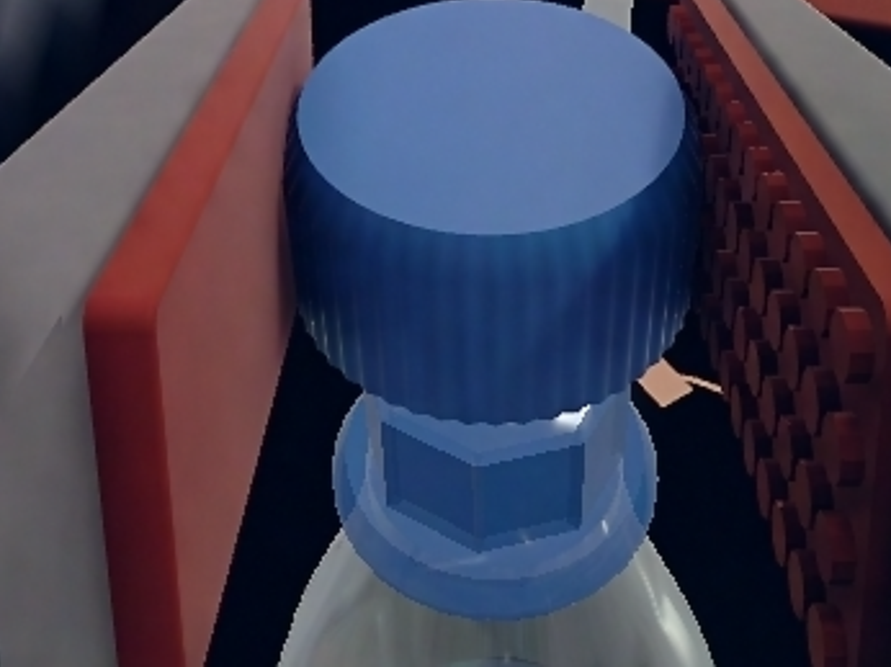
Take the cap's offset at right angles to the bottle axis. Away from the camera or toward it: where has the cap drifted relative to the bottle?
Toward it

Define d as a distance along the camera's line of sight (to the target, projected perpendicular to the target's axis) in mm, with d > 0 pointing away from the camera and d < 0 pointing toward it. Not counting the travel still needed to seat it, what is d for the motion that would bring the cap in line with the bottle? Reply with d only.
9.1
